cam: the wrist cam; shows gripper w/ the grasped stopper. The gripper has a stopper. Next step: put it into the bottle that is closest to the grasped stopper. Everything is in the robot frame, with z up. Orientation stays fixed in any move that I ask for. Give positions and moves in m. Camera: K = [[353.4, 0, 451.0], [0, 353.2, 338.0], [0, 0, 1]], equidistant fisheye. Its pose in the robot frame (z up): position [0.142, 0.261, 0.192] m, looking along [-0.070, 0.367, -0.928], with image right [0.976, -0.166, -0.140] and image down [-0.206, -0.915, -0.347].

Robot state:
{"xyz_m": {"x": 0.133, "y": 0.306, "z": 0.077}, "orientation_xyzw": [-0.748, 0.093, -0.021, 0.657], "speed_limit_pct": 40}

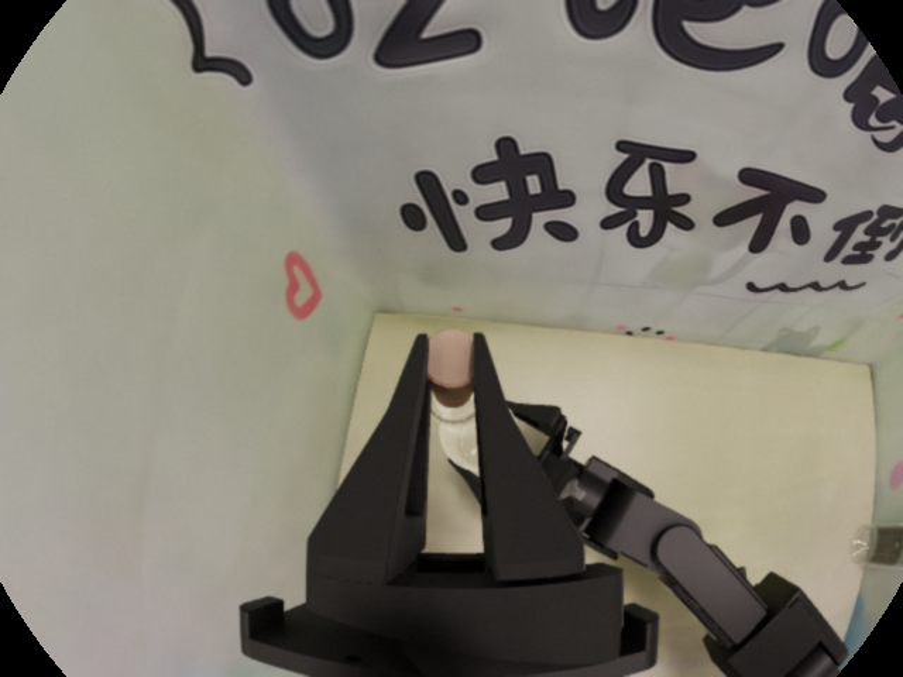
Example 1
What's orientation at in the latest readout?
[-0.748, 0.093, -0.021, 0.657]

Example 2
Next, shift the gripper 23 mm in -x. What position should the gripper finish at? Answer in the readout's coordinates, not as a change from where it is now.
{"x": 0.110, "y": 0.306, "z": 0.077}
